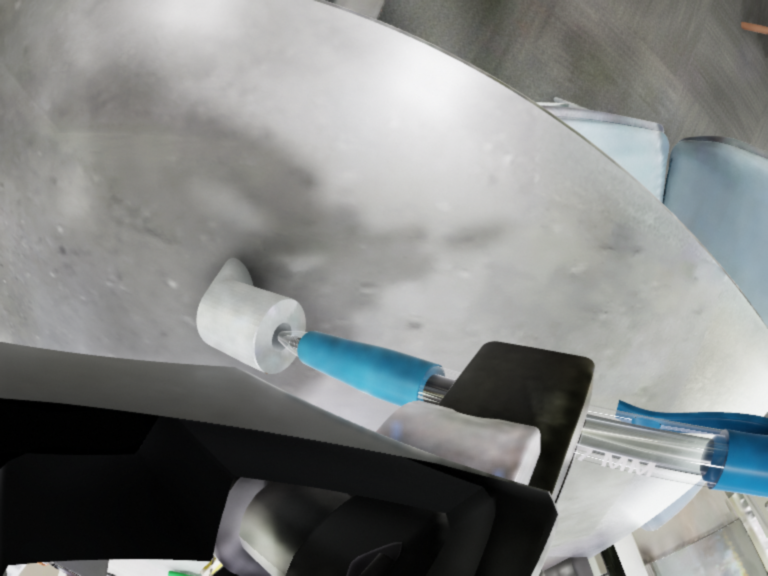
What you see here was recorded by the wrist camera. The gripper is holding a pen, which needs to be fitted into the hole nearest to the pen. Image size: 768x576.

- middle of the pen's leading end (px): x=282, y=336
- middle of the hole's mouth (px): x=282, y=337
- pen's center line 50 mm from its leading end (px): x=415, y=384
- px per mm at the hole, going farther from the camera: 1.9
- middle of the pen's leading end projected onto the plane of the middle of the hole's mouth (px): x=277, y=334
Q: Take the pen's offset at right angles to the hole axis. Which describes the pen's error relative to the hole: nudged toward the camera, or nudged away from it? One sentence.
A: It's nudged toward the camera.
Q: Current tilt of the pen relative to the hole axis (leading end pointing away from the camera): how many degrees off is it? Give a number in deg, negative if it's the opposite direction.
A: 17
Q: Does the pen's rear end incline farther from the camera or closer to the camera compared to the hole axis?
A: closer
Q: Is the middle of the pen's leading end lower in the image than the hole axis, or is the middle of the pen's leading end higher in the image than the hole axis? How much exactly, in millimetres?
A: higher, 0.2 mm
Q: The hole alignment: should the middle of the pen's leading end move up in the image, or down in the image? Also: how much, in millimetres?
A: down, 0.2 mm
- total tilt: 17°
